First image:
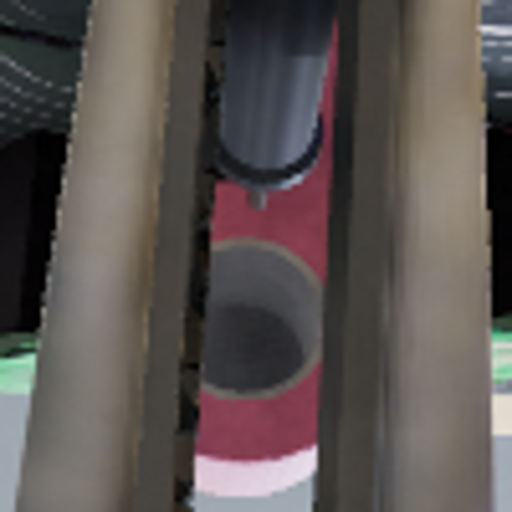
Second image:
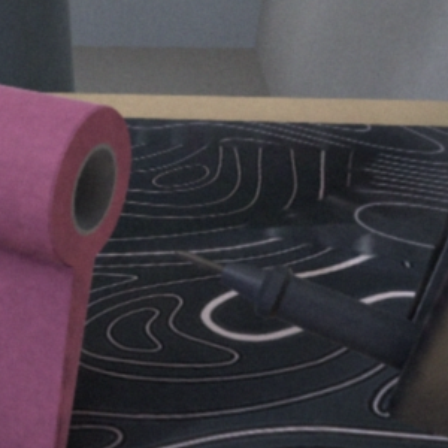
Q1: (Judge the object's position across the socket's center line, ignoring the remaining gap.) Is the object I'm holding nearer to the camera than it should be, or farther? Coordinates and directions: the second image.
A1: It's farther than it should be.
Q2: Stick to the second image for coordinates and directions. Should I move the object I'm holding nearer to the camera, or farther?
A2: I should move it nearer.
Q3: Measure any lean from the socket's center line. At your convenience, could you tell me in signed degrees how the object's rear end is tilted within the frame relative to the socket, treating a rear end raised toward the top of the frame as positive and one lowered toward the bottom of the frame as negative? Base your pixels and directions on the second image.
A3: -6°
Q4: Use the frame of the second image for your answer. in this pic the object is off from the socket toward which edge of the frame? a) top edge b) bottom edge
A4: b
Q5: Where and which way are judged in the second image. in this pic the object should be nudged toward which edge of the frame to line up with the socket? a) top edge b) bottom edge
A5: a
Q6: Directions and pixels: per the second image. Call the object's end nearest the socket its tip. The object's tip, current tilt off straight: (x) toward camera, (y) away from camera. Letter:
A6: x
